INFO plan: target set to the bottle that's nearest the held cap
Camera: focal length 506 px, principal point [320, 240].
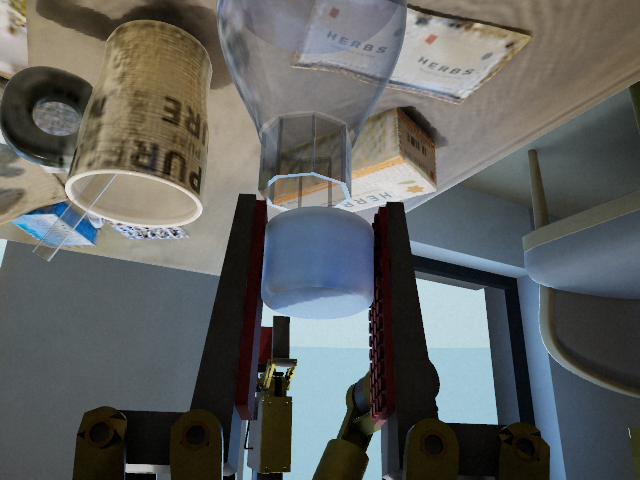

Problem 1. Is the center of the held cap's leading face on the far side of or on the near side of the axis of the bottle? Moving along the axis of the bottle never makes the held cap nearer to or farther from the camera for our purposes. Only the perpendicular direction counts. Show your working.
Leading end at [319, 231], bottle at [305, 194]
Gap along the axis ≈ 7.5 mm
Pushed straight on, it lands at [319, 208]
Its miss has a component of 12.9 px to the far side
Scale that way ≈ 1.49 px/mm
Offset = 12.9 / 1.49 = 8.7 mm
So: far side
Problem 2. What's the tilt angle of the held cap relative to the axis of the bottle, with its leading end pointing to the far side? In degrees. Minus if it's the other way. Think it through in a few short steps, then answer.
Leading end at [319, 231]
20 mm back along its center line: [317, 295]
If it were straight, that would be at [317, 298]
The difference has a component of 1.8 px to the near side
At about 0.93 px/mm, that's 1.8 / 0.93 = 1.9 mm
Its back end leans asin(1.9 / 20) = 5° that way, so its leading end points to the far side
So: 5
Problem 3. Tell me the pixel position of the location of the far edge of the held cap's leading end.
[317, 254]
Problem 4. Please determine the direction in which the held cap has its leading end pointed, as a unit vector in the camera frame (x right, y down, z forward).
[0.03, -0.89, 0.45]
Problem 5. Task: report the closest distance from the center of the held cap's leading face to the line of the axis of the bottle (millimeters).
9.7
